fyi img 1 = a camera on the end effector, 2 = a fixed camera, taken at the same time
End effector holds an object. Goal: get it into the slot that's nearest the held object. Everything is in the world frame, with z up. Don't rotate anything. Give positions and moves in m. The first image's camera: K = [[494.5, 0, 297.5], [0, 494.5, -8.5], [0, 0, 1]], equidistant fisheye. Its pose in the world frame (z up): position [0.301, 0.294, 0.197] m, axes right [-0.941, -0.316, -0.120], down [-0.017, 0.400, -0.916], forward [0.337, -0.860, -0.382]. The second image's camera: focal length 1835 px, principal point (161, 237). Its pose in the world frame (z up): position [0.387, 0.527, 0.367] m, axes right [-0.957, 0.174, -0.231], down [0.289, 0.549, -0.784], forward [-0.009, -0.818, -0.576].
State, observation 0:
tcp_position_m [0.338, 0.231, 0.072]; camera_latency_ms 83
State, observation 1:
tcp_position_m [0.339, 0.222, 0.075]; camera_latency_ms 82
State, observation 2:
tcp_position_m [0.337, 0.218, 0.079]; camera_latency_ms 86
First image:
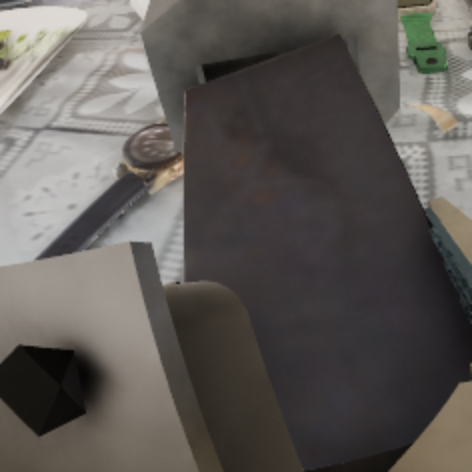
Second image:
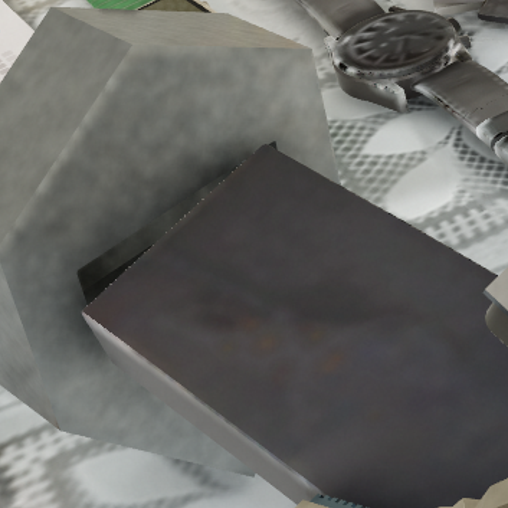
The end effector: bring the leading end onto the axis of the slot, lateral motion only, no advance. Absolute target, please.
[0.333, 0.216, 0.077]
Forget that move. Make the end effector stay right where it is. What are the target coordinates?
[0.337, 0.218, 0.079]
